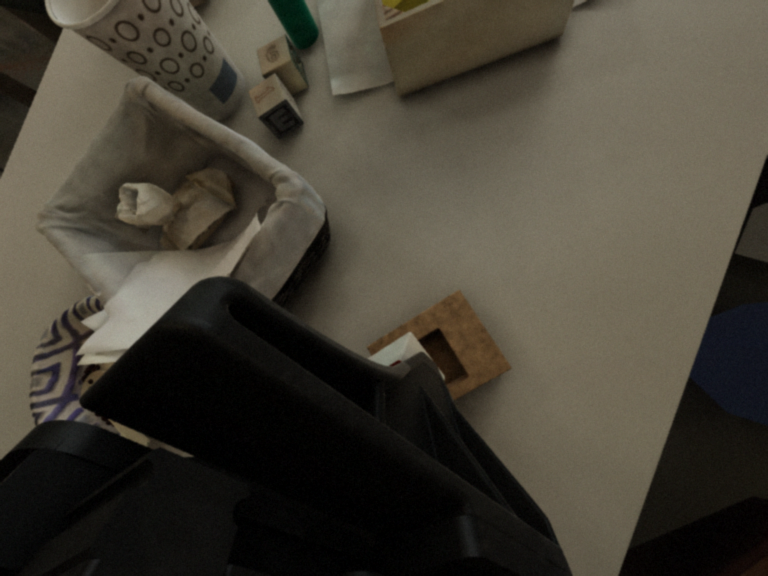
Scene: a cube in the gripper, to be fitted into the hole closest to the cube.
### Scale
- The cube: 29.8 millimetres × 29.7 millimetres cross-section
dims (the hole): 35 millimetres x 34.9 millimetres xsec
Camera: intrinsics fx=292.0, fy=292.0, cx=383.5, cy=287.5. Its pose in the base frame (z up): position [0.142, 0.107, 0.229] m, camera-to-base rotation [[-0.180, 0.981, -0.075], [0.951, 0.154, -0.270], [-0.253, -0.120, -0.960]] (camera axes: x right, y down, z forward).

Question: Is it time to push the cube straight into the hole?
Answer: No. Tilt the cube's tail end 20° toward the top of the picture, pivoting on its leading end. Turn it 2° clockwise, as seen from its tail end. Move the cube 9 mm right and 3 mm toward the bottom of the picture. Then slide it straight in.

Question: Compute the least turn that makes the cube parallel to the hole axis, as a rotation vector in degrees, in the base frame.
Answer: [4, -20, 0]

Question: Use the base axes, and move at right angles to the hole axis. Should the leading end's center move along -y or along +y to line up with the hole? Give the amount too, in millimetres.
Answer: 9 mm +y

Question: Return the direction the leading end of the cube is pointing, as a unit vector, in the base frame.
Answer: [-0.34, -0.07, -0.94]
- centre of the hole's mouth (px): [429, 365]
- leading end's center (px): [404, 367]
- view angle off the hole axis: 10°
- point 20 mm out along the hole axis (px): [426, 370]

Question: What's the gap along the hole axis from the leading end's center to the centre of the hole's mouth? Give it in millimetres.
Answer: Unclear when looking along the axis: about 27 to 47 mm. A look from the side would settle it.
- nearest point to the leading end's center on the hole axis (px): [422, 375]
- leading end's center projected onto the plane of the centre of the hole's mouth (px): [415, 359]
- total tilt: 20°
